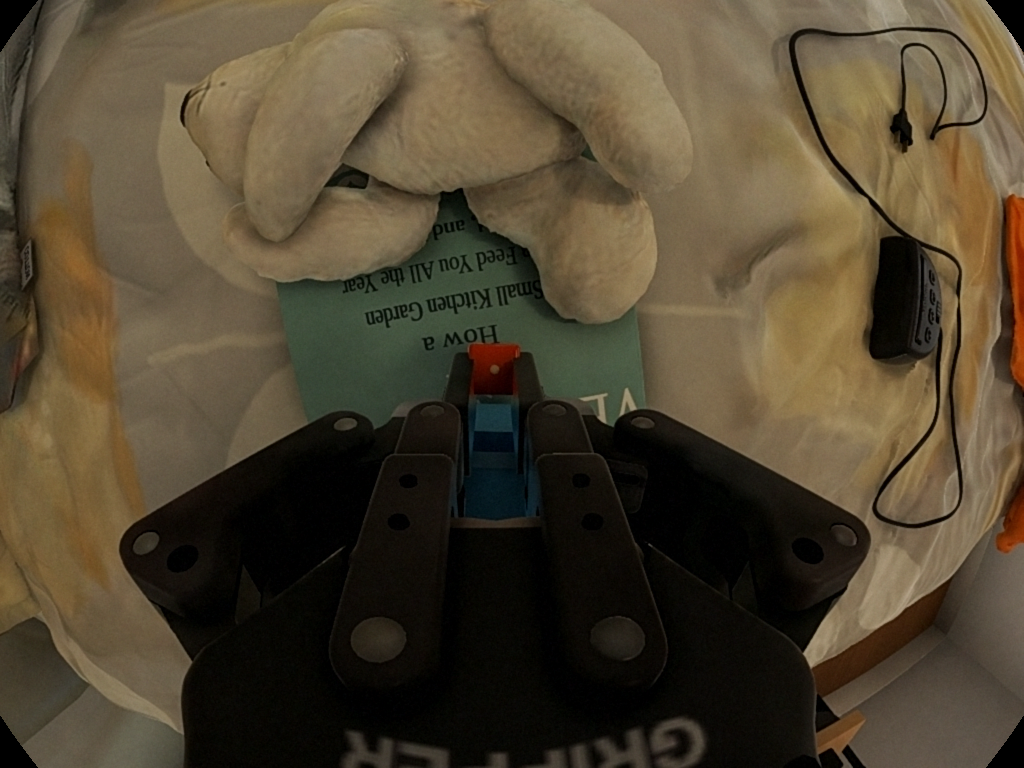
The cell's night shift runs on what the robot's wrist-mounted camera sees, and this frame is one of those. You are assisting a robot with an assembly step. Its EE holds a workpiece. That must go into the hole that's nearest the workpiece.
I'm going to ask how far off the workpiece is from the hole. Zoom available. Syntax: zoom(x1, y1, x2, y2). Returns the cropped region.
zoom(390, 310, 580, 500)
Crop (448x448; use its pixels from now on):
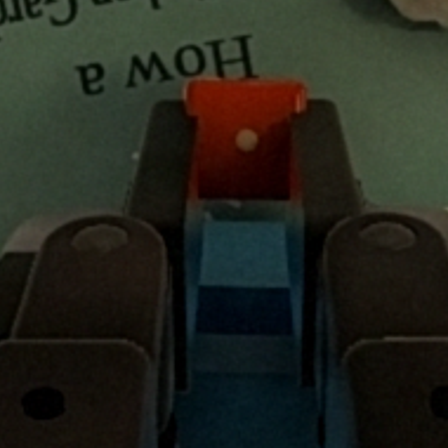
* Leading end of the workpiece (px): [240, 196]
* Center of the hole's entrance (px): [241, 308]
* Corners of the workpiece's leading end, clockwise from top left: [182, 191], [289, 192], [305, 202], [185, 201]
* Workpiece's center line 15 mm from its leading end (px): [242, 84]
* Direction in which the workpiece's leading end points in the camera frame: [-0.02, 1.00, 0.06]
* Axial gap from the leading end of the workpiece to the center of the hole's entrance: 15.7 mm
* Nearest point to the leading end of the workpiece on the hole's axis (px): [243, 196]
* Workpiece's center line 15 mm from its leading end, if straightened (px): [243, 84]
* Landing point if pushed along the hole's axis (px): [238, 308]

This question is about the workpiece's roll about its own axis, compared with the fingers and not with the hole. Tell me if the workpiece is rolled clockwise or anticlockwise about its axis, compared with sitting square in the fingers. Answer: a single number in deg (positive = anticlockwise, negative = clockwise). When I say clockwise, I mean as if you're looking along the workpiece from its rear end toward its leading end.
+5

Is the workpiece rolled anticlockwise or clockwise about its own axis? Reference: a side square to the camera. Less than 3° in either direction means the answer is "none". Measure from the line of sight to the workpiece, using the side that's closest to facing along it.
Anticlockwise

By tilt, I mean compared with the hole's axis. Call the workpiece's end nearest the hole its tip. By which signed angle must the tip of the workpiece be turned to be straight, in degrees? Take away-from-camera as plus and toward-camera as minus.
+7°

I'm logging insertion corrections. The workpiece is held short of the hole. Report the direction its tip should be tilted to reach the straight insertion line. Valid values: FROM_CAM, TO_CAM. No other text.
FROM_CAM
